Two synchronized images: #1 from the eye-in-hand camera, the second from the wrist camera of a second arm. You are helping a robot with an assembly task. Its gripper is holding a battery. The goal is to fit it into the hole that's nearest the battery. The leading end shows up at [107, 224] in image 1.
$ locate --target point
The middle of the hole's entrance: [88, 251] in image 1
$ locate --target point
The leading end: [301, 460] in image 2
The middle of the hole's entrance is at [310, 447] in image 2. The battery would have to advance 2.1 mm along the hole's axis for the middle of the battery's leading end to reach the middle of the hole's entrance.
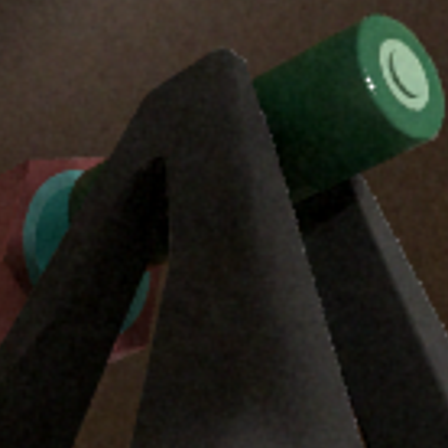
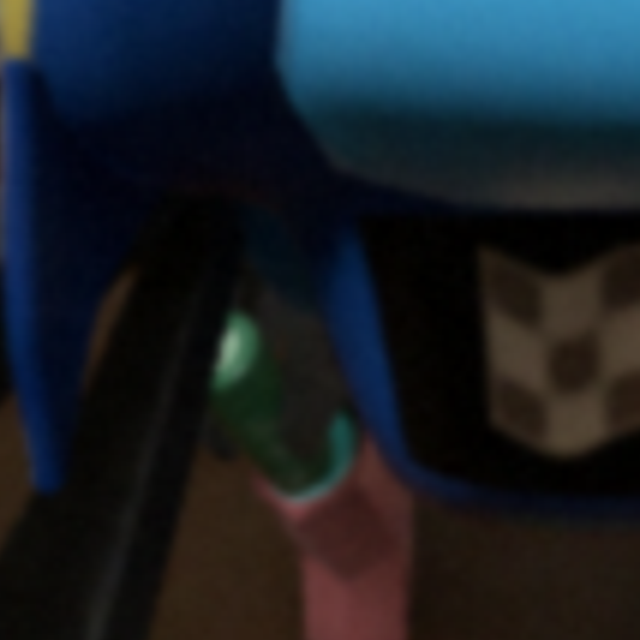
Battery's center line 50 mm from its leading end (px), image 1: [409, 71]
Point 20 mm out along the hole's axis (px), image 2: [281, 404]
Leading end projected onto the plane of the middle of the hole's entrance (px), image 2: [304, 464]
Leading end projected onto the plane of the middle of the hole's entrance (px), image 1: [97, 229]
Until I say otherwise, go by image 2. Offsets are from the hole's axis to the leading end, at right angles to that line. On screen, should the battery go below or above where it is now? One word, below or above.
above
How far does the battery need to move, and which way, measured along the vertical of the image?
3.3 mm toward the top
